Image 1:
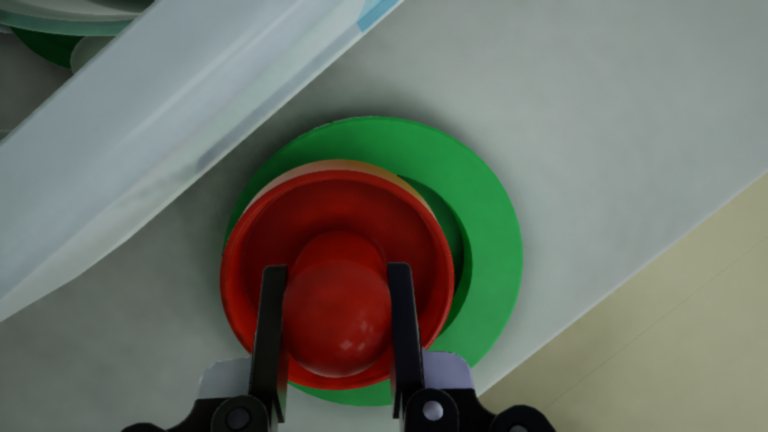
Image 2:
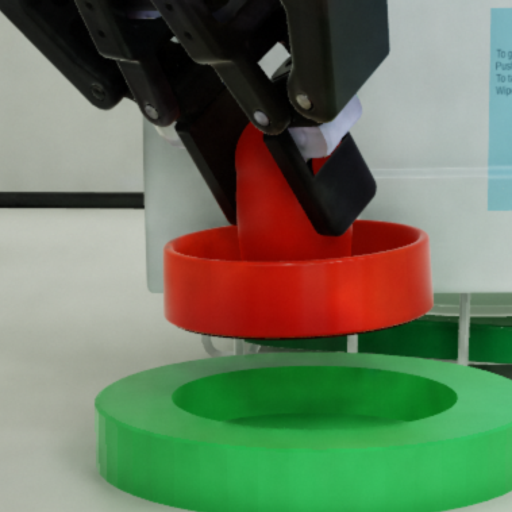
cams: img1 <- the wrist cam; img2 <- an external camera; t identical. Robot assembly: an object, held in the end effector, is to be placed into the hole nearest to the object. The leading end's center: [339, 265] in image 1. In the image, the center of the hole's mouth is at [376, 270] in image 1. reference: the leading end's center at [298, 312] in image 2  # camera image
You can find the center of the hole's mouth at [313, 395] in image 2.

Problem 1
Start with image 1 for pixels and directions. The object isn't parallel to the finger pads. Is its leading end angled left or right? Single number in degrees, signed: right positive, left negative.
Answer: 0
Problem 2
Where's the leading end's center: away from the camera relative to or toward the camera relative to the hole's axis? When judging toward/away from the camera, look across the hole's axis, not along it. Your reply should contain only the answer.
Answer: Toward
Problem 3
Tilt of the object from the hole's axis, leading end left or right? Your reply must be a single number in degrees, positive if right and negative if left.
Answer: 1
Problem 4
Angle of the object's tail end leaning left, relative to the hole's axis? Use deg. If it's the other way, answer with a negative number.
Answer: 1
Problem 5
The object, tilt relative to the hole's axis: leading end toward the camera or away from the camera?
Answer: Toward
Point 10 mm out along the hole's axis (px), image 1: [378, 278]
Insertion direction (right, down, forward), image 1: [-0.09, -0.20, 0.98]
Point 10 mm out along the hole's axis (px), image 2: [313, 359]
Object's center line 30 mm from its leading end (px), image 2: [294, 205]
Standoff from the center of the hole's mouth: 20 mm
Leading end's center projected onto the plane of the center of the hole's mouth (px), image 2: [298, 382]
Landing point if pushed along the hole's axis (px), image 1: [339, 250]
